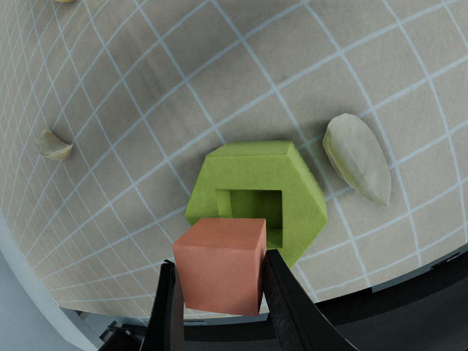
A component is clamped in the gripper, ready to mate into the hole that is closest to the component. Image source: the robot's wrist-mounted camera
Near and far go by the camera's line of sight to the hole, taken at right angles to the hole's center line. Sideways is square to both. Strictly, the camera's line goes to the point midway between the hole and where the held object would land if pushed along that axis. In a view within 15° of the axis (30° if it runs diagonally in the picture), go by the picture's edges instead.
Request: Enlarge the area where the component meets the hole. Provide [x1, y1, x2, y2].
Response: [150, 151, 350, 351]
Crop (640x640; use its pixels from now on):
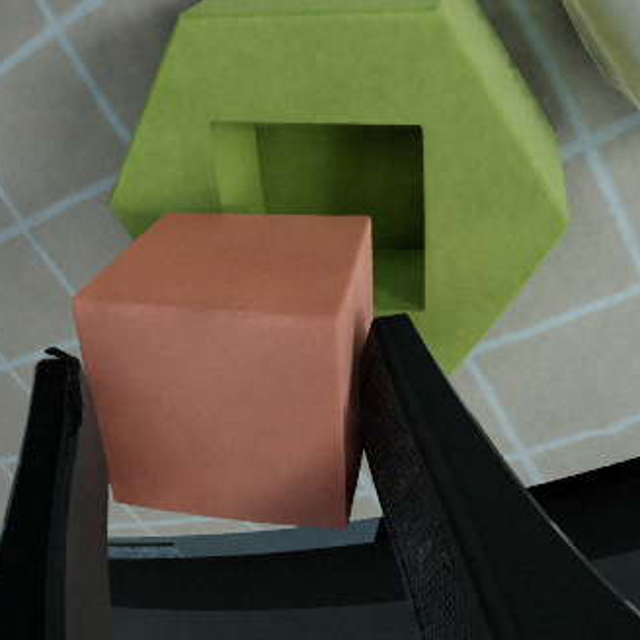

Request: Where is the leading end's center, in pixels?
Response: (272, 308)

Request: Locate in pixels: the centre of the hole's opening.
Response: (320, 220)

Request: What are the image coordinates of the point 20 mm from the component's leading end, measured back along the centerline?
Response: (240, 369)

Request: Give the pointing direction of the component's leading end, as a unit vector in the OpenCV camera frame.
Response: [0.23, -0.16, 0.96]

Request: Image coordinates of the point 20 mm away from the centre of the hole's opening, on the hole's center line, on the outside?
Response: (288, 285)

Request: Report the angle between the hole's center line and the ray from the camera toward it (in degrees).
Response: 32

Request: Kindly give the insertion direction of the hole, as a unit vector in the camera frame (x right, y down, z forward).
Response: [0.29, -0.31, 0.90]

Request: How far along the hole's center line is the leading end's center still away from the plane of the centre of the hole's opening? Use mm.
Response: 8.9 mm

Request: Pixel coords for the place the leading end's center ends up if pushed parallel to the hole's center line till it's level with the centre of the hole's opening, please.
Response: (286, 280)

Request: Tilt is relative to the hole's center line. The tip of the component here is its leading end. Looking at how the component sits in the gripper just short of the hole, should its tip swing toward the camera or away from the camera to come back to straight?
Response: Its tip should swing 10° toward the camera.

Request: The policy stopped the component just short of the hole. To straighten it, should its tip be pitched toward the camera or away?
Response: Its tip should be pitched toward the camera.

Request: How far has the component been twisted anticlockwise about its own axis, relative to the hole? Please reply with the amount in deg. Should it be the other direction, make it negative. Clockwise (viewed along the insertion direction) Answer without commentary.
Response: 1

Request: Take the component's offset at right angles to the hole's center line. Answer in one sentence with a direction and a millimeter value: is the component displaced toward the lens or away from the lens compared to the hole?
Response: It is displaced 14.7 mm away from the lens.

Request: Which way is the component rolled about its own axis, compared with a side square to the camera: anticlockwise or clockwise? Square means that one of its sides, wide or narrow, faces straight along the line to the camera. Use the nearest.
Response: Anticlockwise
